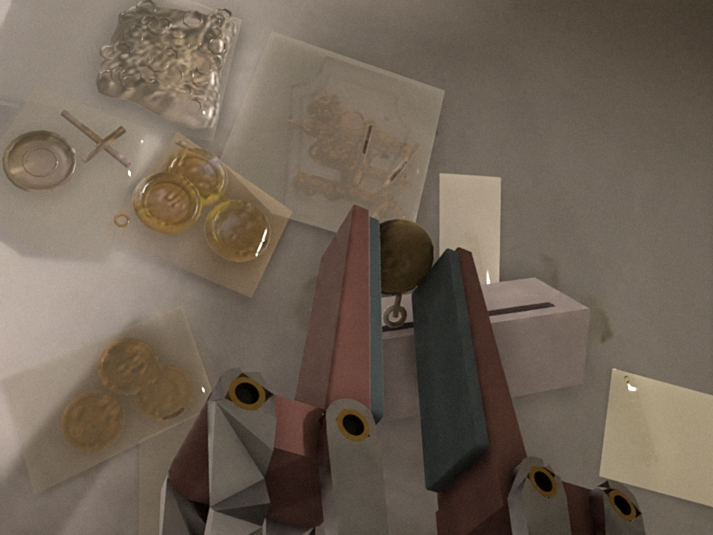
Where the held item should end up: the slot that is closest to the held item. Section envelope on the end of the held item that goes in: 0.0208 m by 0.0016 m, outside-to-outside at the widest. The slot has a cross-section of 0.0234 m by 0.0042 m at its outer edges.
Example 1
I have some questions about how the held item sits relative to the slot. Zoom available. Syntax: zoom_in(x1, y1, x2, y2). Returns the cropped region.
zoom_in(270, 180, 470, 380)
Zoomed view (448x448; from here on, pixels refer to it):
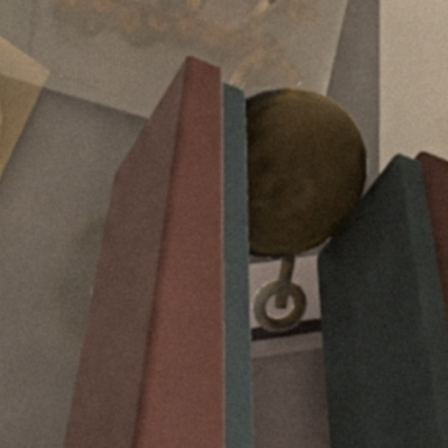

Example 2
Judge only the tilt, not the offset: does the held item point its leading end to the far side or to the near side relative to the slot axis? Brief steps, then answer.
Leading end at [279, 330]
30 mm back along its center line: [282, 101]
If it were straight, that would be at [278, 94]
The difference has a component of 6.0 px to the near side
At about 2.17 px/mm, that's 6.0 / 2.17 = 2.8 mm
Its tail end leans asin(2.8 / 30) = 5° that way, so its leading end points to the far side
Final answer: far side

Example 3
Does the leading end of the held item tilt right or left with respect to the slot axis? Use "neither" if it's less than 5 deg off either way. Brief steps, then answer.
Leading end at [279, 330]
30 mm back along its center line: [282, 101]
If it were straight, that would be at [278, 94]
The difference has a component of 3.7 px right
At about 8.62 px/mm, that's 3.7 / 8.62 = 0.4 mm
Its tail end leans asin(0.4 / 30) = 1° that way, so its leading end points left
Final answer: neither

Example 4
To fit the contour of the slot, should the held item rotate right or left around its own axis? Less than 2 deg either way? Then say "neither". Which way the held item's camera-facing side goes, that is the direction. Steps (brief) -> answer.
Across its leading end, its midline runs from [257, 331] to [300, 328]
Matched to the slot, that would run from [258, 333] to [299, 326]
So it's rolled about 9° left
Final answer: right

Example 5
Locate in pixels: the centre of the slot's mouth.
[284, 329]

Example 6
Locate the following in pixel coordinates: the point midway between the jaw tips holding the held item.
[282, 187]

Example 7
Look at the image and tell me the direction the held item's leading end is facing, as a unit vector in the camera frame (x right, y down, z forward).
[0.01, 0.92, 0.40]

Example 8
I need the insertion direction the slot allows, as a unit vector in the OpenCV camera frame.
[0.02, 0.95, 0.32]

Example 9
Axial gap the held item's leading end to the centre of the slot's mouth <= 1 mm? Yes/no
yes

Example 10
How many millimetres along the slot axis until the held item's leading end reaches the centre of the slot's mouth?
0.2 mm

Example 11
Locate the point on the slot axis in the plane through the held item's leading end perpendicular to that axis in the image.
[284, 328]

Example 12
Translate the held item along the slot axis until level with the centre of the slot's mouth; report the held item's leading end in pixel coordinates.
[279, 331]
